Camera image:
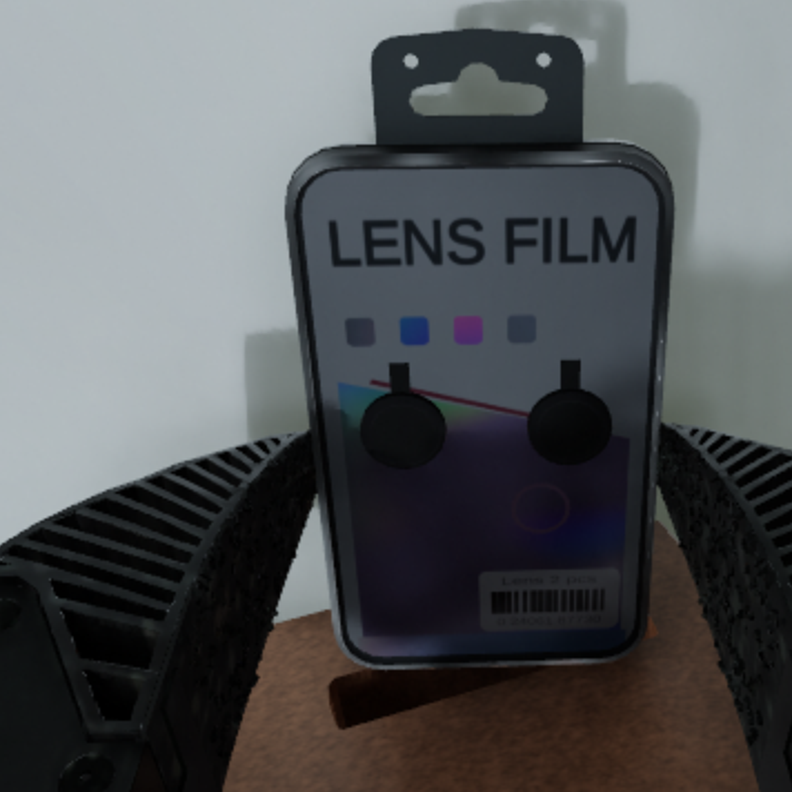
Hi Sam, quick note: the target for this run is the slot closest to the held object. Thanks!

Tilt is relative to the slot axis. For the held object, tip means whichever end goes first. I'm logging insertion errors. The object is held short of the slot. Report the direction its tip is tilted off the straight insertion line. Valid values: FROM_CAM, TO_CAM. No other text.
FROM_CAM

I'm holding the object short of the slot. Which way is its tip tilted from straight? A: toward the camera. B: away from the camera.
B

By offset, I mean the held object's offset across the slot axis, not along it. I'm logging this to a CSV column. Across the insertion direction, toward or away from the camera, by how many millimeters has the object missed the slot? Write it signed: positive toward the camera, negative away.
2.5

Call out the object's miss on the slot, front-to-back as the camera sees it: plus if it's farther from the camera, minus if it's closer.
-2.5 mm

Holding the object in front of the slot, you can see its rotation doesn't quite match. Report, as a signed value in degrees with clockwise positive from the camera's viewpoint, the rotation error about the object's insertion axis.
+15 degrees

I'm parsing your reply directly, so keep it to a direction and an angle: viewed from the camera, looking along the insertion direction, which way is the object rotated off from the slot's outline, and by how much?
clockwise 15°

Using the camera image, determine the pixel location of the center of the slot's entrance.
(494, 657)

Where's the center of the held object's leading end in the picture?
(492, 654)

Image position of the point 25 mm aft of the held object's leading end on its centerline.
(489, 541)

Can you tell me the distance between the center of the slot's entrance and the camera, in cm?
19.1 cm

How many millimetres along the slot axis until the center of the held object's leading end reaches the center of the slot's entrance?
2.7 mm

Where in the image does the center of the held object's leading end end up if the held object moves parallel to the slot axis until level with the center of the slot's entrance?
(494, 666)
